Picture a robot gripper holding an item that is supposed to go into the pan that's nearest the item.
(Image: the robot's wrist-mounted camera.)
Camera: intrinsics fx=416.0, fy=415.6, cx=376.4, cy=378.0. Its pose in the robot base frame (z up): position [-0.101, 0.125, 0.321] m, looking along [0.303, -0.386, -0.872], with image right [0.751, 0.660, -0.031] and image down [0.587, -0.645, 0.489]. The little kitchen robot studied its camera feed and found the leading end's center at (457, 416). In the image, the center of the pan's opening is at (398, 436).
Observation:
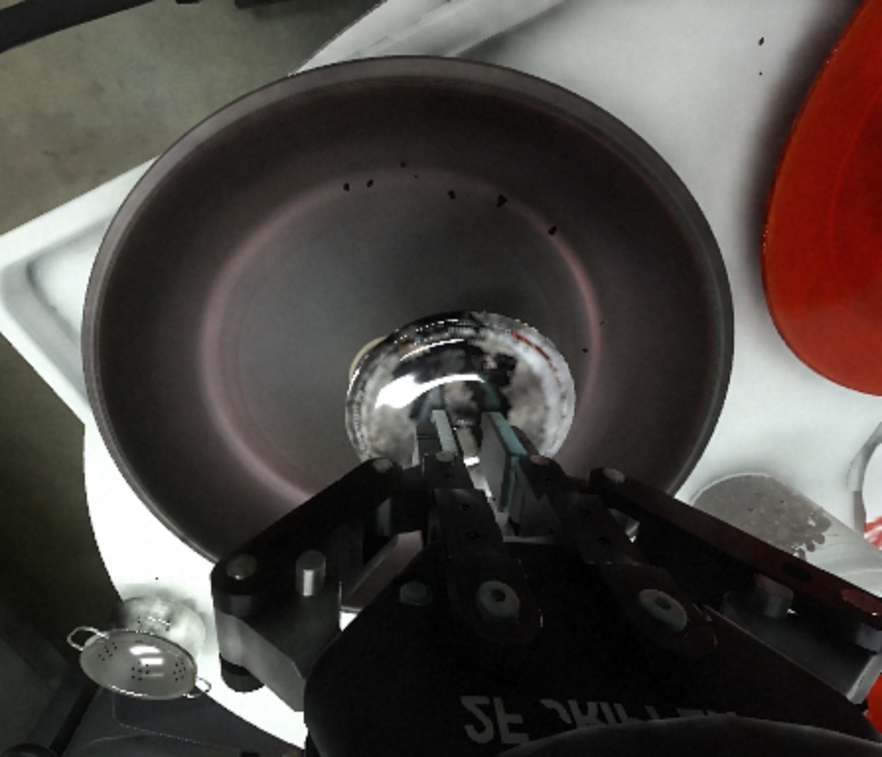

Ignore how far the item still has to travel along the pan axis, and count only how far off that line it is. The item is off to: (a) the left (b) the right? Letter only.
b
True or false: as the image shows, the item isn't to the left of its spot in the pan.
True
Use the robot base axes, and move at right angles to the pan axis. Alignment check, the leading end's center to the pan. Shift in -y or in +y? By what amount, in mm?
-y, 36.4 mm
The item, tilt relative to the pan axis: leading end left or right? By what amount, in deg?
0 deg
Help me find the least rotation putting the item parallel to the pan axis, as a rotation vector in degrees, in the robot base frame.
[1, 1, 0]
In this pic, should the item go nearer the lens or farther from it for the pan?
Farther
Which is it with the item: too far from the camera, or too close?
Too close to the camera, 22.8 mm.
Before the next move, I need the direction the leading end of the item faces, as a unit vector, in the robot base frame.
[0.01, -0.01, -1.00]
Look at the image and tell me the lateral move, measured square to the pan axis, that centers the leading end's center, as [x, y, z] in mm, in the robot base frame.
[-0.7, -36.4, 0.0]
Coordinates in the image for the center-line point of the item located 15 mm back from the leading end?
(462, 437)
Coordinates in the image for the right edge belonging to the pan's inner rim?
(712, 403)
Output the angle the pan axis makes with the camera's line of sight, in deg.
37 deg
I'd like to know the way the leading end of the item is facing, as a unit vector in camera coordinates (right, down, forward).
[0.03, -0.47, 0.88]
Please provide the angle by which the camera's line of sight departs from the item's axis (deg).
35 deg
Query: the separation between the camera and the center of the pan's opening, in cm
21.4 cm
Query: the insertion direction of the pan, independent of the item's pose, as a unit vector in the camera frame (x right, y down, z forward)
[0.03, -0.49, 0.87]
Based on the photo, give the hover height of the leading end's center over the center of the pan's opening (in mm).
20.5 mm
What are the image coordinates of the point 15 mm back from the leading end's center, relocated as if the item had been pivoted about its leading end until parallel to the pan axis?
(462, 438)
